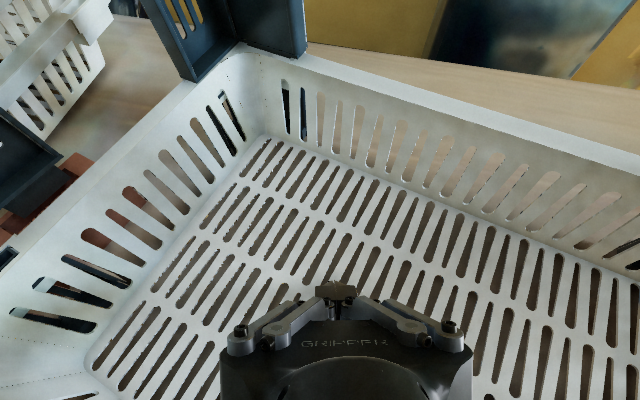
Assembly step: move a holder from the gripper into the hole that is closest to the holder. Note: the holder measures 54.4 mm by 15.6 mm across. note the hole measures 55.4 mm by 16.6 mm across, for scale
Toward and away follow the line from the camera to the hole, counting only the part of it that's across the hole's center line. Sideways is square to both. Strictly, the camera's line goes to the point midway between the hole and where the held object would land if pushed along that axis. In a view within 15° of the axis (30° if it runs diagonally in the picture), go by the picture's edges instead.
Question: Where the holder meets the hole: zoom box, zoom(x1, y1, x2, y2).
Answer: zoom(0, 90, 170, 260)
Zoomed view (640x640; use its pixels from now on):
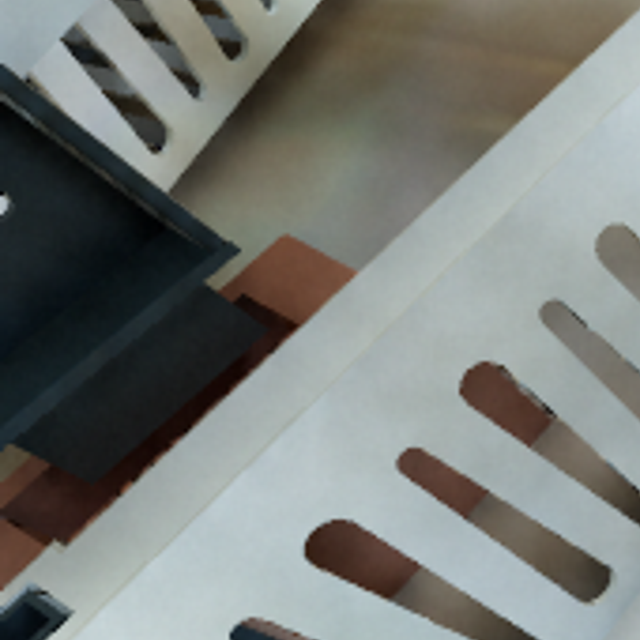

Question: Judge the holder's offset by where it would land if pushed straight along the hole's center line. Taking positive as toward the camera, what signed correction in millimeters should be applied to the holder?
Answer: -4.1 mm

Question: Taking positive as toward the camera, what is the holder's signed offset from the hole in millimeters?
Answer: +4.1 mm

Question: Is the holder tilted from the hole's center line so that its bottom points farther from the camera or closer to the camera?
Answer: closer

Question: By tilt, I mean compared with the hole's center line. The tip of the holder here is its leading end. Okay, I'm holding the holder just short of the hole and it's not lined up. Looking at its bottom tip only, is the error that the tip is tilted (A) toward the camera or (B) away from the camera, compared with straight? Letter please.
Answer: A

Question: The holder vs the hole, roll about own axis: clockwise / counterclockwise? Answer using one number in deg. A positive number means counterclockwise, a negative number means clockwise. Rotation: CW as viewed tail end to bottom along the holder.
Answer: -2

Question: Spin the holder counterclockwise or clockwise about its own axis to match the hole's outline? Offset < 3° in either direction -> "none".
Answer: none

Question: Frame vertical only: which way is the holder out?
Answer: Toward the top

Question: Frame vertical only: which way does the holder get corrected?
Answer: Toward the bottom

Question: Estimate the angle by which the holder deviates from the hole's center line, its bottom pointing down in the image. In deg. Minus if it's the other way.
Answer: 0
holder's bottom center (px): (170, 394)
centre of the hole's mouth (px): (154, 414)
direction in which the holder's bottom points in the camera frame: [0.05, 0.50, 0.86]
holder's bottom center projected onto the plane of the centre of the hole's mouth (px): (187, 405)
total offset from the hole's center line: 6.1 mm
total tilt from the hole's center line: 3°
